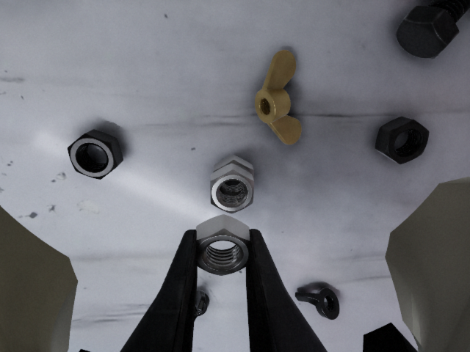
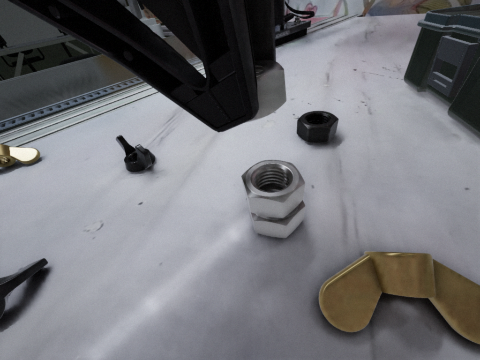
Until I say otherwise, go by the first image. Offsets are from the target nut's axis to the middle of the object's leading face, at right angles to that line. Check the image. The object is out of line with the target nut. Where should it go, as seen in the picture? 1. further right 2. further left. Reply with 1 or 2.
1

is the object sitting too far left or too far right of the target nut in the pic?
too far left

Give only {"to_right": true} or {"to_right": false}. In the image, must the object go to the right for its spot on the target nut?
{"to_right": true}

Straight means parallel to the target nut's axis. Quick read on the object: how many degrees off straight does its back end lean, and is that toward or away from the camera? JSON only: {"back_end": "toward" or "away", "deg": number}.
{"back_end": "away", "deg": 6}

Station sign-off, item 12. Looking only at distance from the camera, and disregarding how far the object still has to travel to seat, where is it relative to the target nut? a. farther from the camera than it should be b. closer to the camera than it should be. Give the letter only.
a
